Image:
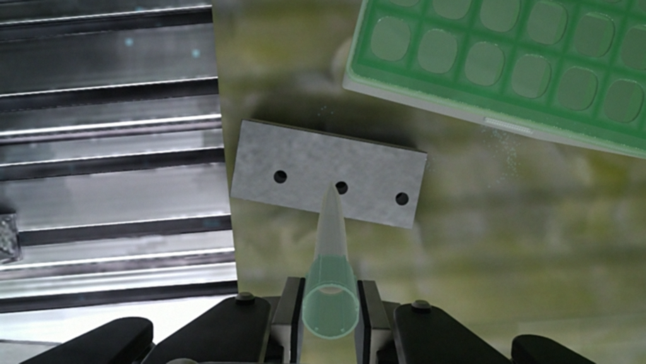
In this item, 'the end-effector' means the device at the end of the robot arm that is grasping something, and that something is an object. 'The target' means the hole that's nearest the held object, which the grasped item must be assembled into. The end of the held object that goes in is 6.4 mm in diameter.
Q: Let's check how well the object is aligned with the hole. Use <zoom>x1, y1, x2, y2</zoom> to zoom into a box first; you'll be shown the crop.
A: <zoom>290, 120, 390, 220</zoom>
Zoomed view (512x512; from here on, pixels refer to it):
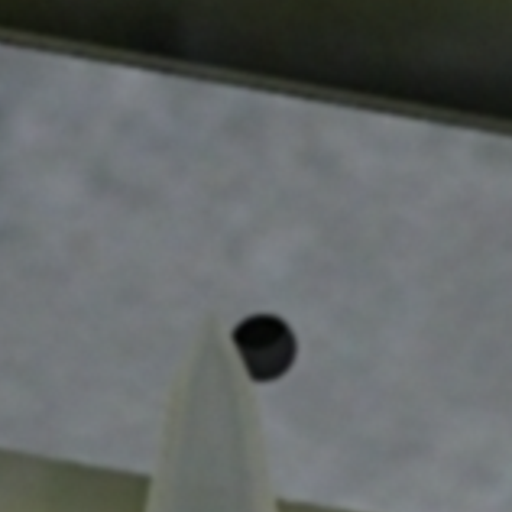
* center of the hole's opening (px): x=262, y=348
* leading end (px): x=212, y=320
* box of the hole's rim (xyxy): [228, 313, 297, 382]
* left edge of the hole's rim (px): x=228, y=348
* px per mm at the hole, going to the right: 9.6
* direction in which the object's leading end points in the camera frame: [0.02, -0.21, 0.98]
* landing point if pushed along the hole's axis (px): x=211, y=310

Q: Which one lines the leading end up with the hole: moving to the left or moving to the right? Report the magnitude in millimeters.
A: 5.3 mm right

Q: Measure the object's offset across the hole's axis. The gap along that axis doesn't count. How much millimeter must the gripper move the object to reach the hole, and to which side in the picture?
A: 5.3 mm to the right

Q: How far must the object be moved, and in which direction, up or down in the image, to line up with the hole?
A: 3.9 mm down

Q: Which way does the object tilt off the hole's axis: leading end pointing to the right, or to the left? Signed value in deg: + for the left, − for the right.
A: -1

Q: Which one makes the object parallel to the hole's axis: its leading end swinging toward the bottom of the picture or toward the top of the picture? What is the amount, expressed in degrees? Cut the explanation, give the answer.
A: 5 deg down

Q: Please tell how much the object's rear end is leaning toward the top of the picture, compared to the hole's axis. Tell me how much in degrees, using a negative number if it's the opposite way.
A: -5
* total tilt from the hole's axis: 5 deg
